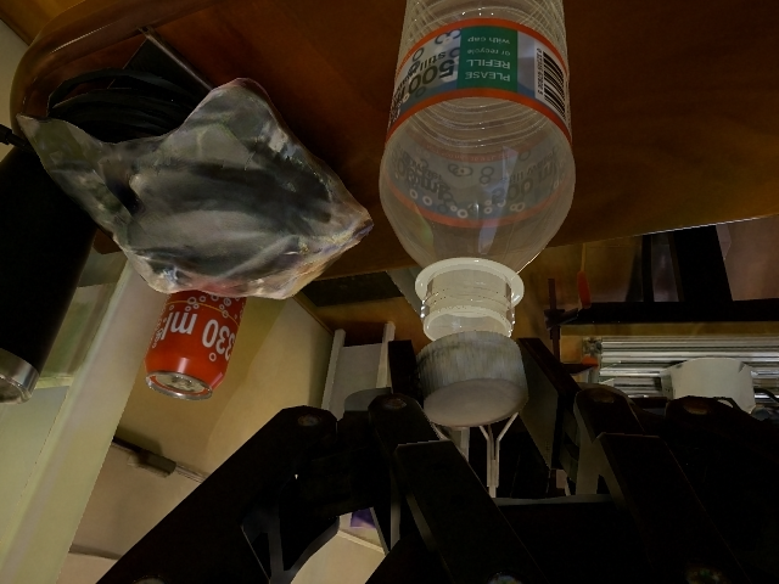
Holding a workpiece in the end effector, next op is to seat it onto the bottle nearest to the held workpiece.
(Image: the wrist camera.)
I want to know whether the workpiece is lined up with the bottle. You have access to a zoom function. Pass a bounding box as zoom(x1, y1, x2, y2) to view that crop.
zoom(370, 260, 550, 440)
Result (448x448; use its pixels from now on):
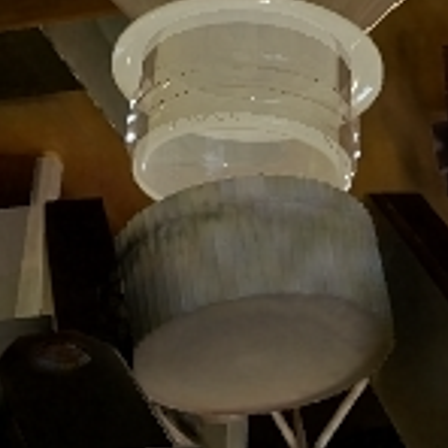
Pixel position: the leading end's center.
x=240, y=245
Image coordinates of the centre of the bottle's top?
x=240, y=177
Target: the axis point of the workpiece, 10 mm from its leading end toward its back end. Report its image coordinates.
x=254, y=322
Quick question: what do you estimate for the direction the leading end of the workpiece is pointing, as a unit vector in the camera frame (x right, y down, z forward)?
[-0.07, -0.78, 0.62]
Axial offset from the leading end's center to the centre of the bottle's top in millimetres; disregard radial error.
6 mm
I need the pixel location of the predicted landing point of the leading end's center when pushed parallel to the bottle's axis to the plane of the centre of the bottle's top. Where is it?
x=242, y=198
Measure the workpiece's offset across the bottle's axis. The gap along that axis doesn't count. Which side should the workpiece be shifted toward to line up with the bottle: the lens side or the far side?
the lens side
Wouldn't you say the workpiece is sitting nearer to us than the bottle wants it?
No
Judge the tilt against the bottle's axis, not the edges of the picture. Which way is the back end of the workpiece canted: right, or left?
It's canted right.
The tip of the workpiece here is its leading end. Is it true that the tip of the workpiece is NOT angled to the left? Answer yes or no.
no
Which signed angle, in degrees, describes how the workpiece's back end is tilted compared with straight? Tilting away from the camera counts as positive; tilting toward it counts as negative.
-6°
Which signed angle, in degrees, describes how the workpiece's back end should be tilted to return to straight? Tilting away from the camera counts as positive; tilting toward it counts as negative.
+6°
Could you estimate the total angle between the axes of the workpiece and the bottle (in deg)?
13
